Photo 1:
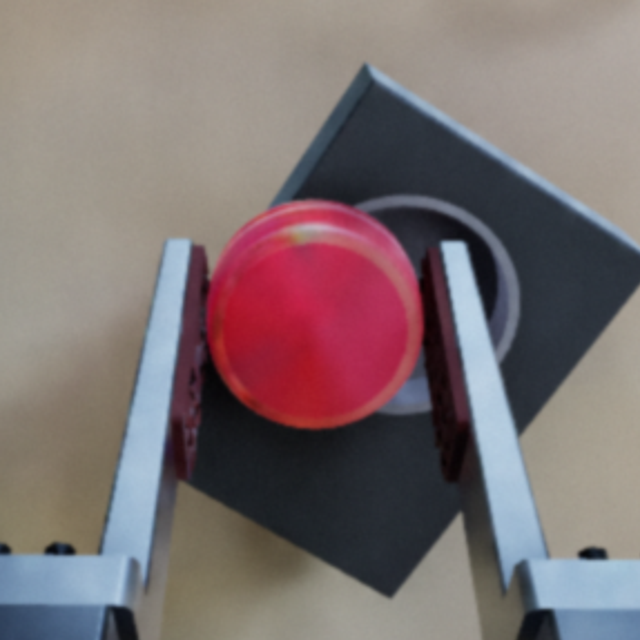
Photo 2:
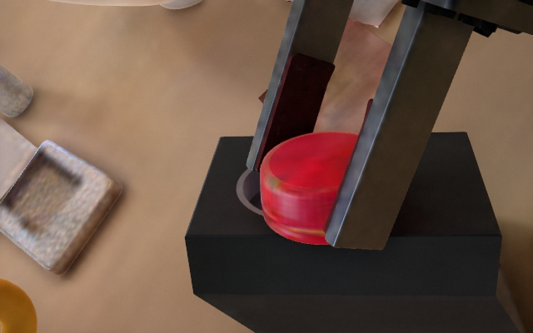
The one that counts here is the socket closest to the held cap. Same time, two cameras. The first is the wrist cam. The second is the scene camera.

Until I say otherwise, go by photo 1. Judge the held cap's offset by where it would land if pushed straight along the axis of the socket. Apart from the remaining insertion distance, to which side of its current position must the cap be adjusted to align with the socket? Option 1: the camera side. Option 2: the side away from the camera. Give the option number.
2
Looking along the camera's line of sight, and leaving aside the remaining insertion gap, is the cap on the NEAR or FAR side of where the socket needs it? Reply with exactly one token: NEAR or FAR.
NEAR
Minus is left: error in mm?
-17.2 mm
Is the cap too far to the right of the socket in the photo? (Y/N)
N
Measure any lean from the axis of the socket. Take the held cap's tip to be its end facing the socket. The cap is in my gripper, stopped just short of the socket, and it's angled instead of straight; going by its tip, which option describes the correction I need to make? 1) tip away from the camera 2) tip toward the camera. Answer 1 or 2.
2
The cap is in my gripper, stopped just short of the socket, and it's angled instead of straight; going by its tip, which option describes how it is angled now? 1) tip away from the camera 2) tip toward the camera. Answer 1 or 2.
1
